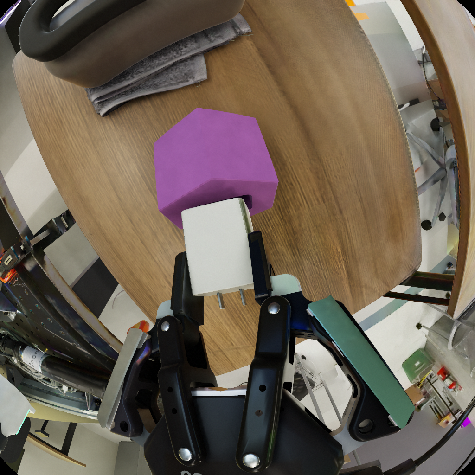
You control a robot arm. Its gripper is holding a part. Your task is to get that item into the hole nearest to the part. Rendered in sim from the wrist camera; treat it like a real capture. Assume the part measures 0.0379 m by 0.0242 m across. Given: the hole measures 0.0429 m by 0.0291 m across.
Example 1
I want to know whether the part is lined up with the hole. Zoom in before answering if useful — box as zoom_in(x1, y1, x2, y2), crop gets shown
zoom_in(50, 120, 280, 350)
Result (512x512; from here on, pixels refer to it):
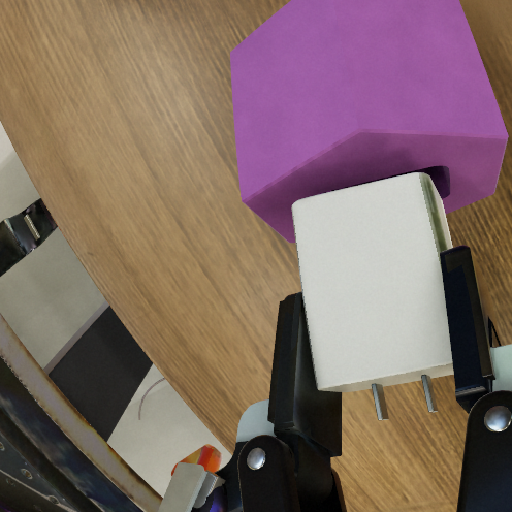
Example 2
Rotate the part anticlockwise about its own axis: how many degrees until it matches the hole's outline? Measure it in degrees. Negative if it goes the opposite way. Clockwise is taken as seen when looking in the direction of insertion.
-6
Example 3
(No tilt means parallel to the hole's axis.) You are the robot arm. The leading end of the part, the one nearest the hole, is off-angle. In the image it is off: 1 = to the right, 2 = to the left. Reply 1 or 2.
1
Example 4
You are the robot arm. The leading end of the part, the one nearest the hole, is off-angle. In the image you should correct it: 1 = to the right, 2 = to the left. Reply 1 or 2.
2
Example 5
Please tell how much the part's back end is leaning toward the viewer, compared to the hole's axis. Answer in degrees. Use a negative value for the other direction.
+6
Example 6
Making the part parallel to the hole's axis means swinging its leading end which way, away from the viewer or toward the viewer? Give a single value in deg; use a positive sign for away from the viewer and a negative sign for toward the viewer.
-6
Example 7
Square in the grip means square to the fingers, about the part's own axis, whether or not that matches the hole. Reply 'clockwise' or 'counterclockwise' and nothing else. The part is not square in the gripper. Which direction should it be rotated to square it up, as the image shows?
counterclockwise
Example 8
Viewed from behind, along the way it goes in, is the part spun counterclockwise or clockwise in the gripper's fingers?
clockwise
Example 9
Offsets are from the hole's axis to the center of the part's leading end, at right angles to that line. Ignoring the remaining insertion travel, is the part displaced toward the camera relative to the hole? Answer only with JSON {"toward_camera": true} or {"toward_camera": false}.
{"toward_camera": true}
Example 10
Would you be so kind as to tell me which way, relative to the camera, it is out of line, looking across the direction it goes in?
Toward the camera
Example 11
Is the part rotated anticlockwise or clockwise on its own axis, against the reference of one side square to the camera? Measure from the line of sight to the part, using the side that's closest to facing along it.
anticlockwise
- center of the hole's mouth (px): [383, 196]
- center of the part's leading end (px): [369, 202]
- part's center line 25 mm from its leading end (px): [383, 289]
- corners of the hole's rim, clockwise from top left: [304, 197], [450, 161], [450, 197], [327, 226]
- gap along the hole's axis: 7.7 mm
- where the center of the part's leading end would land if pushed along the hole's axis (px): [363, 176]
